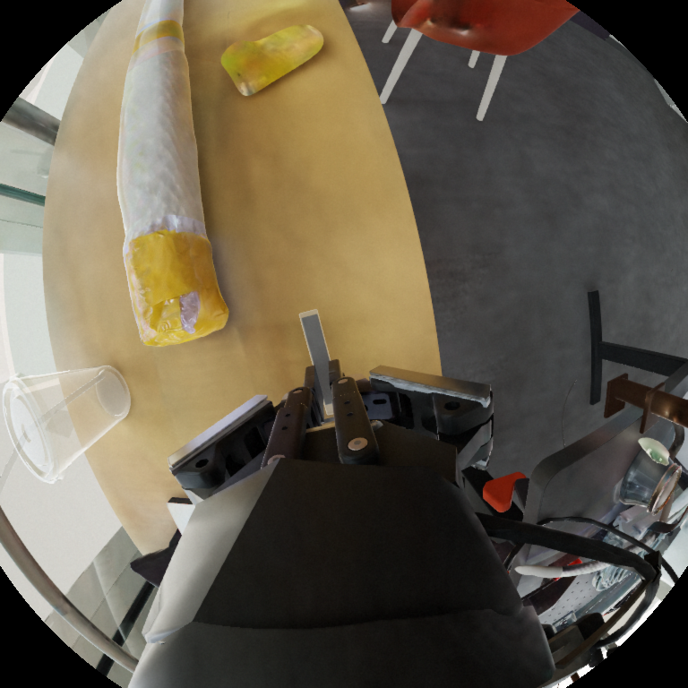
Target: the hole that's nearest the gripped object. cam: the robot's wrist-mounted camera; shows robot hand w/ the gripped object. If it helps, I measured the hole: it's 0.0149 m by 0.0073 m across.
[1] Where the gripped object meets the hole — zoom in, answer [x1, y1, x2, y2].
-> [280, 340, 380, 440]
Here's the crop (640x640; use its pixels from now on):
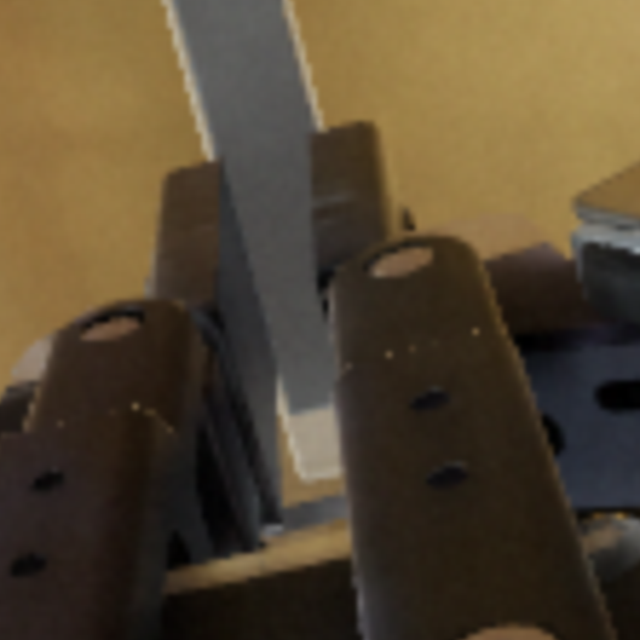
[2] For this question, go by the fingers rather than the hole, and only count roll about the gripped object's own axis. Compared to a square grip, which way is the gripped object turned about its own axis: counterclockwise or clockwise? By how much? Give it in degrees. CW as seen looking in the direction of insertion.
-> 1° clockwise
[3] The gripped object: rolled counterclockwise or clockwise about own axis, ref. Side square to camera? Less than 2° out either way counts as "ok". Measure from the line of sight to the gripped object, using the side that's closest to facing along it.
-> clockwise
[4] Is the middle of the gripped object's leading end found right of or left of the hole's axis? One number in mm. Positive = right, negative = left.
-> 3.8
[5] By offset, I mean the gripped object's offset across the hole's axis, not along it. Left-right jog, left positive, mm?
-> 3.8 mm
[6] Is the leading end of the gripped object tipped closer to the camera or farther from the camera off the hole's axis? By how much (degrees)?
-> 2° farther
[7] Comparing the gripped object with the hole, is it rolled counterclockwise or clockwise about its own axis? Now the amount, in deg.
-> 1° clockwise
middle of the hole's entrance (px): (330, 508)
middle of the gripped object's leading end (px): (356, 465)
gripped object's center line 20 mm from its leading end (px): (306, 288)
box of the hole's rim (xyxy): [260, 477, 401, 540]
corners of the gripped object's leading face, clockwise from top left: (302, 470), (410, 445), (411, 460), (301, 485)
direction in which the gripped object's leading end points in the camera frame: [0.24, 0.96, 0.17]
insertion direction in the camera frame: [0.27, 0.95, 0.14]
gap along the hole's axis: 3.6 mm
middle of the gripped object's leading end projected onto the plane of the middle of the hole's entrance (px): (365, 496)
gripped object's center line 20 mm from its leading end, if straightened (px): (301, 288)
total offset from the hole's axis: 3.8 mm
